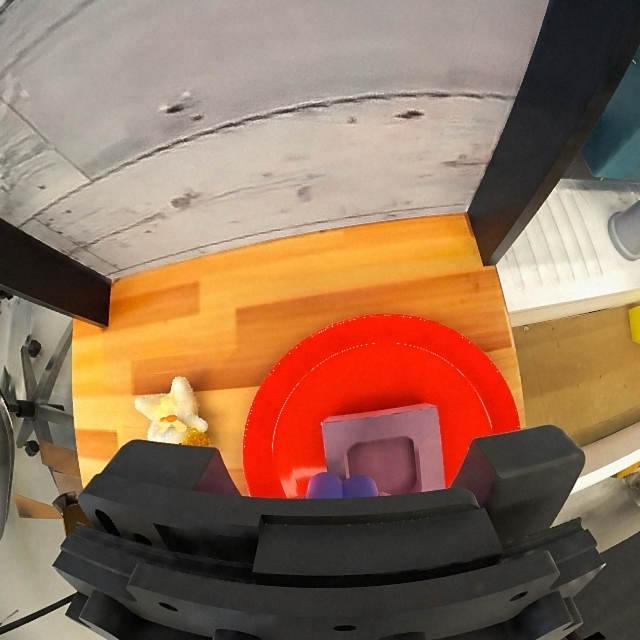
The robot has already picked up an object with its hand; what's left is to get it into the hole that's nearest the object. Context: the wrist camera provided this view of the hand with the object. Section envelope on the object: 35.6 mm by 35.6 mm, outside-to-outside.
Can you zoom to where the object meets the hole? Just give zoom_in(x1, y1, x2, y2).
zoom_in(250, 400, 490, 640)
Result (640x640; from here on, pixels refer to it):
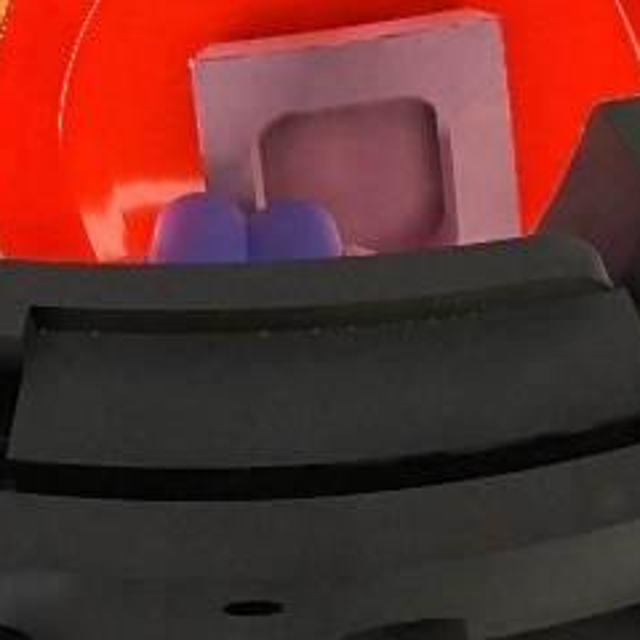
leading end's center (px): (241, 273)
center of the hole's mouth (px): (356, 198)
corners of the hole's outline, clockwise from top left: (246, 116), (445, 88), (462, 272), (268, 298)
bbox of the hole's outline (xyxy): [246, 88, 462, 298]
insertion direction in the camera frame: [0.14, 0.21, 0.97]
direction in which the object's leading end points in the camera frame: [0.05, 0.11, 0.99]
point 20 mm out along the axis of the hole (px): (361, 226)
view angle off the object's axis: 27°
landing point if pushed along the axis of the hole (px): (245, 258)
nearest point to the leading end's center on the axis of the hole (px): (359, 211)
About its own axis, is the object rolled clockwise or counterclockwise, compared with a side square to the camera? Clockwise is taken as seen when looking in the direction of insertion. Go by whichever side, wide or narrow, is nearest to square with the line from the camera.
clockwise
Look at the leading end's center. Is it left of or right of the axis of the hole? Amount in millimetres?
left, 23 mm
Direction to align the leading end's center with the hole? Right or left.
right
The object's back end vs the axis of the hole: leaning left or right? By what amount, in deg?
right, 6°
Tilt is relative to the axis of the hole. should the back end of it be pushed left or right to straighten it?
left
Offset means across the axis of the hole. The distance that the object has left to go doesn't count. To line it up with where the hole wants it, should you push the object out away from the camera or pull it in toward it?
Pull in
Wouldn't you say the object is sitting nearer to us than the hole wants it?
No
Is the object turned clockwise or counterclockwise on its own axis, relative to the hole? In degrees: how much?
clockwise, 13°
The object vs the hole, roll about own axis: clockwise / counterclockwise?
clockwise
